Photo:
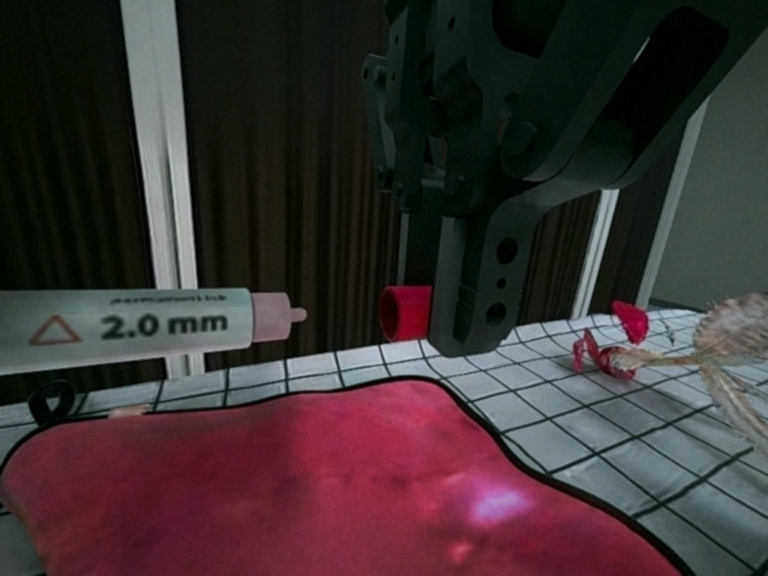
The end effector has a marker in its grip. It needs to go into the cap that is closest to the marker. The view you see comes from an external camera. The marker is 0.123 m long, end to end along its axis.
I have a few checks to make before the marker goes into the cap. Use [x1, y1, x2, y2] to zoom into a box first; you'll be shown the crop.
[30, 80, 450, 500]
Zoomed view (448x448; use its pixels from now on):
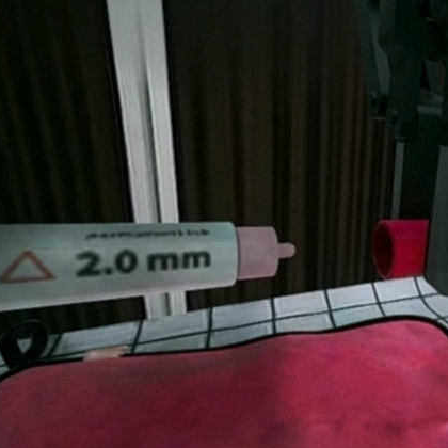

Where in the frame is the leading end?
(294, 249)

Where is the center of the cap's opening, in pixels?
(382, 250)

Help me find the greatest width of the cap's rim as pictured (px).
50

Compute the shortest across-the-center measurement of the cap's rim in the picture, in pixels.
19

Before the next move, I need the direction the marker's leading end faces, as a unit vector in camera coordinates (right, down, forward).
[0.84, -0.01, 0.54]

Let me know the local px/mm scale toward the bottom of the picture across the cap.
3.6

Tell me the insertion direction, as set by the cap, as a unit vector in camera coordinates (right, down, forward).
[0.93, -0.04, 0.36]

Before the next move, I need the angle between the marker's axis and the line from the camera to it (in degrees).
72

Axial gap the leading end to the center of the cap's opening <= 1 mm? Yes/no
no

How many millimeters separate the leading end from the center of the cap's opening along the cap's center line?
23.0 mm

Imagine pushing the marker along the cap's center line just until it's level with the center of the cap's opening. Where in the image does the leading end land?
(375, 244)

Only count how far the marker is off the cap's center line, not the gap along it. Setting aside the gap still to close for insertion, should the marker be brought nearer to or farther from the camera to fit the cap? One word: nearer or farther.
nearer

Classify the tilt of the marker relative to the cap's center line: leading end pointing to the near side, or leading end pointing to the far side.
far side
